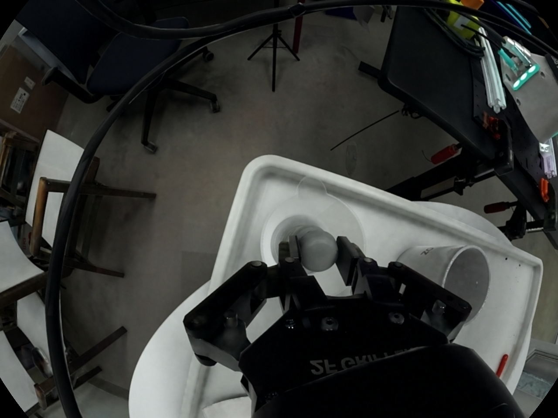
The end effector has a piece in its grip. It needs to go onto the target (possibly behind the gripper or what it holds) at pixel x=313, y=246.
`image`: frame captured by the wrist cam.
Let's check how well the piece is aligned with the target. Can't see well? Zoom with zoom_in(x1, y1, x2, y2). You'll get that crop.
zoom_in(270, 200, 370, 300)
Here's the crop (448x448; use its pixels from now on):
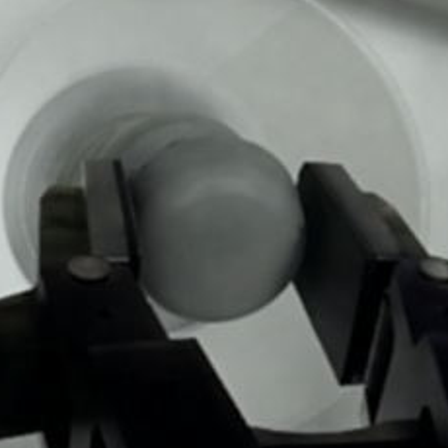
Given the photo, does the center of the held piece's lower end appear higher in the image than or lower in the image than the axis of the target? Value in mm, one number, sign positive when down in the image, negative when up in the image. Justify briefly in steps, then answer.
Leading end at (210, 221), target at (195, 207)
Gap along the axis ≈ 10.5 mm
Pushed straight on, it lands at (198, 219)
Its miss has a component of 12.6 px down in the image
Scale that way ≈ 5.59 px/mm
Offset = 12.6 / 5.59 = 2.3 mm
So: 2.3
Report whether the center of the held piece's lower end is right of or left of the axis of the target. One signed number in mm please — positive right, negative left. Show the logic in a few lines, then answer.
Leading end at (210, 221), target at (195, 207)
Gap along the axis ≈ 10.5 mm
Pushed straight on, it lands at (198, 219)
Its miss has a component of 2.7 px right
Scale that way ≈ 5.49 px/mm
Offset = 2.7 / 5.49 = 0.5 mm
So: 0.5
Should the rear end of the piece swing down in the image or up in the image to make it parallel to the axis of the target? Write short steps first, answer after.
Leading end at (210, 221)
10 mm back along its center line: (220, 248)
If it were straight, that would be at (223, 223)
The difference has a component of 25.7 px down in the image
At about 6.27 px/mm, that's 25.7 / 6.27 = 4.1 mm
Its rear end leans asin(4.1 / 10) = 24° that way, so its leading end points up in the image
So: up
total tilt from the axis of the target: 24 deg
